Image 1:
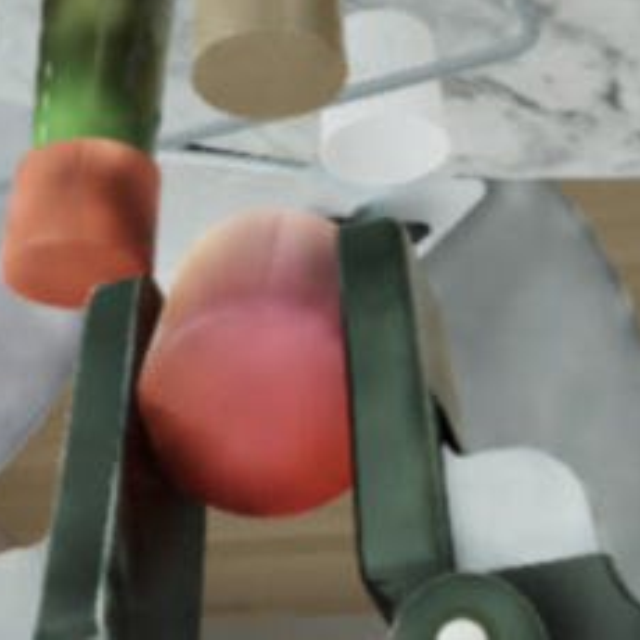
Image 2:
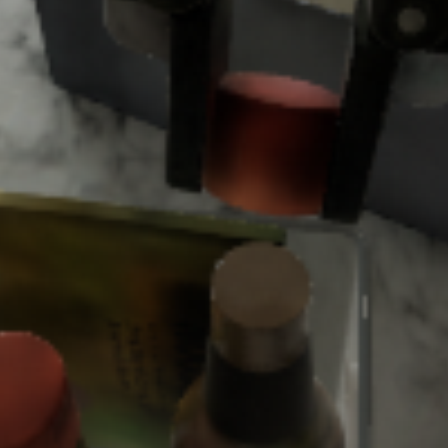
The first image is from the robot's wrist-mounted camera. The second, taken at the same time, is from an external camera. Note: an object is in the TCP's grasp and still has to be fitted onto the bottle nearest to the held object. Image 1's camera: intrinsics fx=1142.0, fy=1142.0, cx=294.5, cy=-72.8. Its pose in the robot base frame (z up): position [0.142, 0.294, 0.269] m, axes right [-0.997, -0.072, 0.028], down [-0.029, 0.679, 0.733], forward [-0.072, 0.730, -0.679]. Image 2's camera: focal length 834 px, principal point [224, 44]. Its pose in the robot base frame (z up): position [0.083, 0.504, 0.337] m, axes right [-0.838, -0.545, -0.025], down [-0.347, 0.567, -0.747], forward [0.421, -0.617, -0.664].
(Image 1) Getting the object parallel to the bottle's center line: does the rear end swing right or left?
Right
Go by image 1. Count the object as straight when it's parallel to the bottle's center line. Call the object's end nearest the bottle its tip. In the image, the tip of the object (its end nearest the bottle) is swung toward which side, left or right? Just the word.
right
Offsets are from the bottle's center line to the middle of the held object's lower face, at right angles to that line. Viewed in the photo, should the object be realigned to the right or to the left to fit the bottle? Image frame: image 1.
Left
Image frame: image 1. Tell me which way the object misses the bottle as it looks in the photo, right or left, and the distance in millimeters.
Right, 1 millimeter
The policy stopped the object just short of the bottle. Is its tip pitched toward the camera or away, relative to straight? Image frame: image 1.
Its tip is pitched away from the camera.
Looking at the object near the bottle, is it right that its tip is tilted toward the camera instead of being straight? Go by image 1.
No
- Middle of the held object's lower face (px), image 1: [278, 305]
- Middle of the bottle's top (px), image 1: [269, 77]
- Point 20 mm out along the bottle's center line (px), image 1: [271, 212]
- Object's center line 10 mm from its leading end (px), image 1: [271, 359]
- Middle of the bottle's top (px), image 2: [261, 283]
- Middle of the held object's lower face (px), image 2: [265, 189]
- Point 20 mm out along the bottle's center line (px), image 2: [261, 227]
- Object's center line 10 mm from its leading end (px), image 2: [274, 139]
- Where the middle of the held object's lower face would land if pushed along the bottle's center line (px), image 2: [264, 283]
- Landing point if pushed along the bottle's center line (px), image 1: [274, 76]
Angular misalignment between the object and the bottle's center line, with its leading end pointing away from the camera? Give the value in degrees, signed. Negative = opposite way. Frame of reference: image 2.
-31
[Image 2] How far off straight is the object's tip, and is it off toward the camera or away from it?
31°, toward the camera
